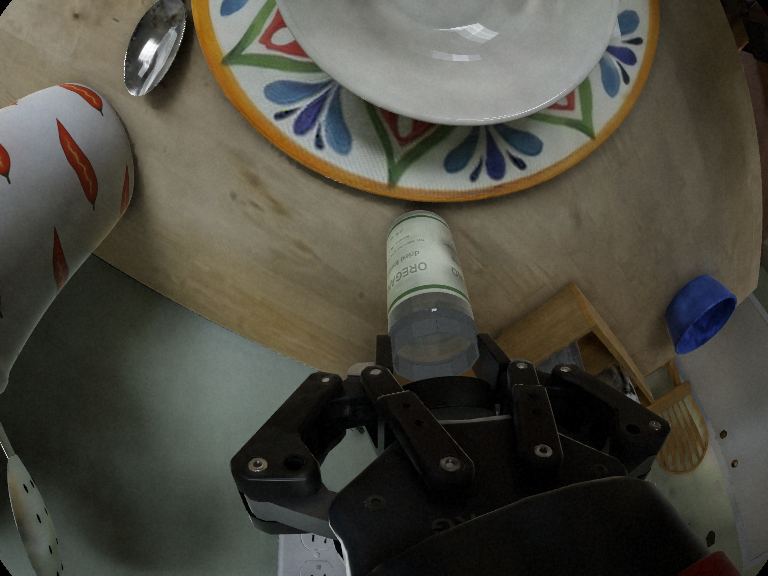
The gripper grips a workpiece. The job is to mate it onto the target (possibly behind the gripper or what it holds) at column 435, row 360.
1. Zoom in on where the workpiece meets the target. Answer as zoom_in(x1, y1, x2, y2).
zoom_in(350, 270, 520, 440)
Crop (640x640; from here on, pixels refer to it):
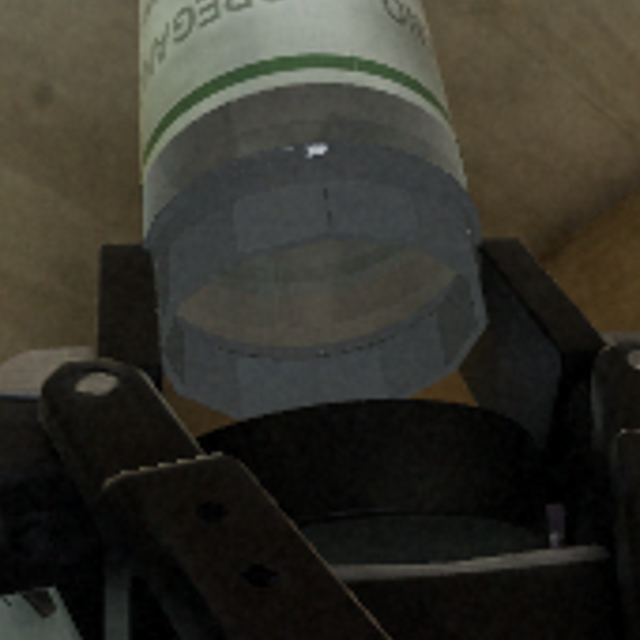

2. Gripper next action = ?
Tilt the workpiece's back end 5 deg to the near side, pivoting on its leading end. Move the workpiece 6 mm to the near side. Then slide it straight on.
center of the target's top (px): [322, 339]
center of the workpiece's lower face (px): [340, 484]
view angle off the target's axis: 57 deg
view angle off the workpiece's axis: 69 deg
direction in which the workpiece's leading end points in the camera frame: [-0.02, -0.75, 0.66]
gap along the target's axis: 18 mm
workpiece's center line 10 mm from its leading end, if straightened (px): [348, 555]
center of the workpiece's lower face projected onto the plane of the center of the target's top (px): [324, 363]
